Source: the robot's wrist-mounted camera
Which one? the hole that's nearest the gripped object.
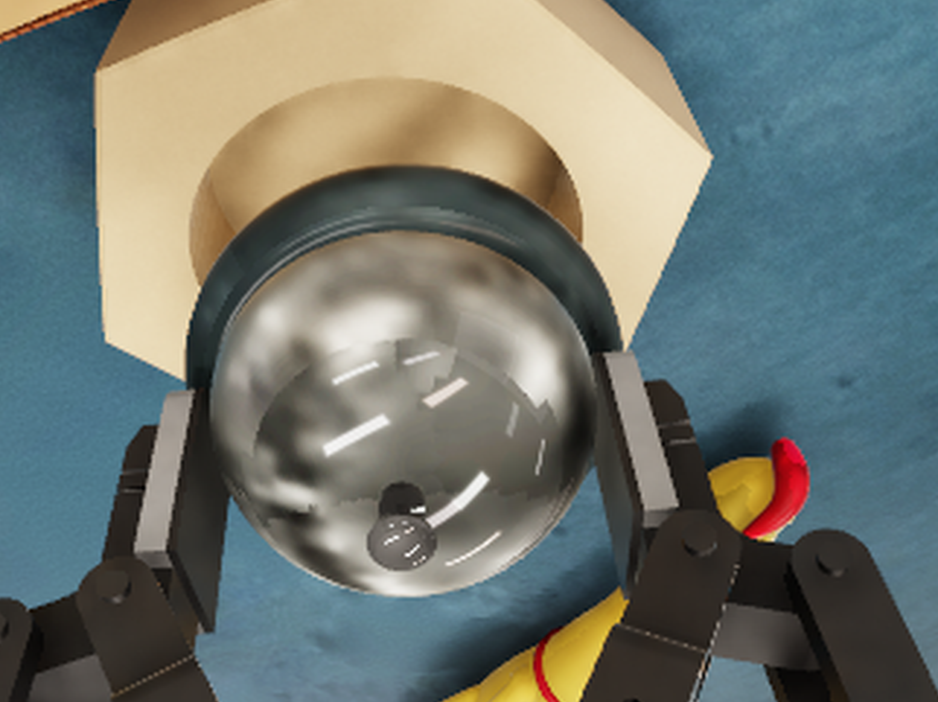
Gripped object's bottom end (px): (404, 376)
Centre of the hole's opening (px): (386, 251)
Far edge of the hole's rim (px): (391, 387)
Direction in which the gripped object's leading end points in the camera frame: [-0.05, -0.48, 0.88]
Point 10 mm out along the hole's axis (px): (386, 282)
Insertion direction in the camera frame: [-0.07, -0.74, 0.67]
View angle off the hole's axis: 39°
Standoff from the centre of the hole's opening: 34 mm
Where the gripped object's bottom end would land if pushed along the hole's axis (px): (399, 259)
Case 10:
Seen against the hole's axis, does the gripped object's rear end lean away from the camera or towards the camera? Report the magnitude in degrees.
Towards, 19°
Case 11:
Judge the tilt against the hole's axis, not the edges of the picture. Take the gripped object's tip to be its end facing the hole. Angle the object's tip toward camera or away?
toward
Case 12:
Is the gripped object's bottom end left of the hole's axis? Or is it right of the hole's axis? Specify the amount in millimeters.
Right, 3 mm
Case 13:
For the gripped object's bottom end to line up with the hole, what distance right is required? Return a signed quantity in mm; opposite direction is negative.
-3
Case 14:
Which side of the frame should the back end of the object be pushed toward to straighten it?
Right
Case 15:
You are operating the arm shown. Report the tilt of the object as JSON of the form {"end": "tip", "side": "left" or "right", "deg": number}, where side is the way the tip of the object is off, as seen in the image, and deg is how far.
{"end": "tip", "side": "right", "deg": 2}
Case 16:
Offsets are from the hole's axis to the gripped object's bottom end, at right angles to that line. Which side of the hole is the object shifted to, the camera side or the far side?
The far side, 2 mm.
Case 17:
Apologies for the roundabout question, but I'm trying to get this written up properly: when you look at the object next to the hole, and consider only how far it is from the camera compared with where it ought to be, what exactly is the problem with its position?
It's too far from the camera
